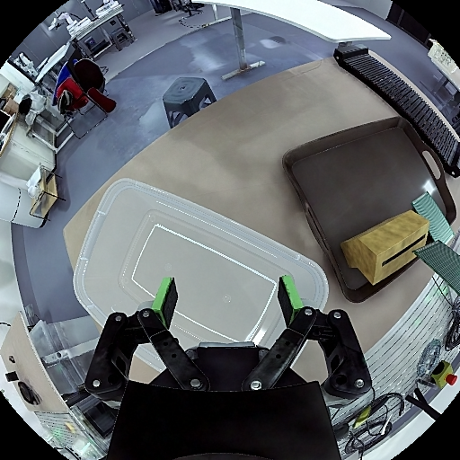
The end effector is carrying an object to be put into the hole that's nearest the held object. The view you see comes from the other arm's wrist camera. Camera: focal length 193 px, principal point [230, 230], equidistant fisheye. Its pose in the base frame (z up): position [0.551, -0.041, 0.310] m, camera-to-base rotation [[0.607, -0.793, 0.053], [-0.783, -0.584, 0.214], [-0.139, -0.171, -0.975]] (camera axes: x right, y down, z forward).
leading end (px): [426, 245]
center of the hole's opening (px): [406, 249]
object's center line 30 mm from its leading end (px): [442, 257]
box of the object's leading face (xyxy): [411, 239, 438, 251]
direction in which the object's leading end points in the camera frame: [-0.08, -0.45, 0.89]
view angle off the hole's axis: 63°
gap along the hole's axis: 2.28 cm
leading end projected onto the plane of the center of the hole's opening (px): [415, 237]
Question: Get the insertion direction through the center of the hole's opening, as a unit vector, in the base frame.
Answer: [0.36, 0.50, -0.79]
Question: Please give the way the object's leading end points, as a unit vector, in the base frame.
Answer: [0.36, 0.51, -0.78]
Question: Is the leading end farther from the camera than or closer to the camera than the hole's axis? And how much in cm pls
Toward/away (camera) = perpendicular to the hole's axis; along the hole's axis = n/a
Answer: Can't tell exactly from this view: probably between 0.40 cm closer and 1.00 cm farther. I'd look again from closer, or from another side.
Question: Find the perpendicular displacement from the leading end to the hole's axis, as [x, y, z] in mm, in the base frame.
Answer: [-22.0, 3.8, -7.7]
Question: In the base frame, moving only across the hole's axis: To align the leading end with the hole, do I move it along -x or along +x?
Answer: -x
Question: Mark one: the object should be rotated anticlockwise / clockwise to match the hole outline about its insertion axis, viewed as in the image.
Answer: anticlockwise
